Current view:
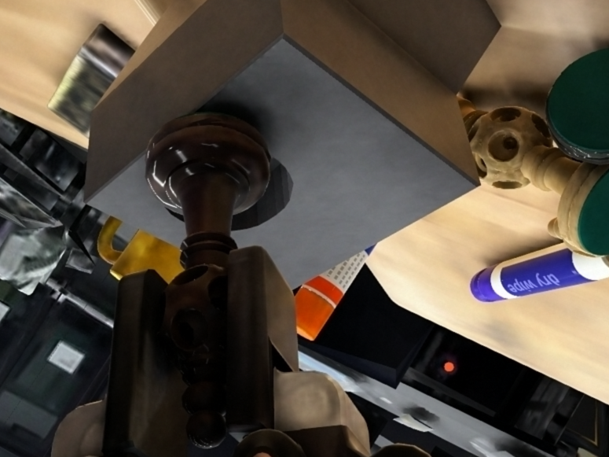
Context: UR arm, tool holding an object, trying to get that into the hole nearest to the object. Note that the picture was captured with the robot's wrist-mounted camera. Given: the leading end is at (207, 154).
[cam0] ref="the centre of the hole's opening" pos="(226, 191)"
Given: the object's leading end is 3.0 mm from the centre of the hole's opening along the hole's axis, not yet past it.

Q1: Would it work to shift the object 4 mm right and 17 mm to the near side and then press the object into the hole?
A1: Not yet. That move goes the wrong way. Move the object 4 mm right and 17 mm to the far side. Then slide it straight in.
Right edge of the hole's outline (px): (293, 189)
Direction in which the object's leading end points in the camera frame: [-0.02, -0.83, 0.55]
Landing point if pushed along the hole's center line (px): (207, 144)
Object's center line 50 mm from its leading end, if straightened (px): (212, 350)
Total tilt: 1 deg
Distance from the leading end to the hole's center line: 18 mm
